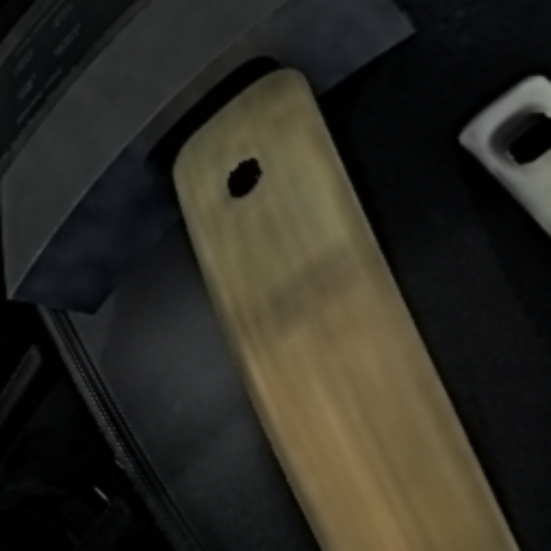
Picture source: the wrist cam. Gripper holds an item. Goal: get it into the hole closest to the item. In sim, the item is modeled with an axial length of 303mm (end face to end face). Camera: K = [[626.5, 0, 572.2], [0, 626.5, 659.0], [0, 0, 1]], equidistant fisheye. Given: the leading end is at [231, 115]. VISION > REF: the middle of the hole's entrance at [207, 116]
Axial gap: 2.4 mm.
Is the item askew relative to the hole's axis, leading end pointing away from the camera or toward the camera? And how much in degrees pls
toward, 5 degrees

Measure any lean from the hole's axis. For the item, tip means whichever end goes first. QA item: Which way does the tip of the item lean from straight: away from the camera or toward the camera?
The tip leans 5° toward the camera.
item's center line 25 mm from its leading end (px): [270, 215]
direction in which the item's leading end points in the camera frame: [-0.43, -0.89, -0.18]
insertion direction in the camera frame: [-0.44, -0.89, -0.10]
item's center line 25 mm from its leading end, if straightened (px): [267, 207]
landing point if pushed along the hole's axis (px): [228, 107]
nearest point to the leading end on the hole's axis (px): [209, 124]
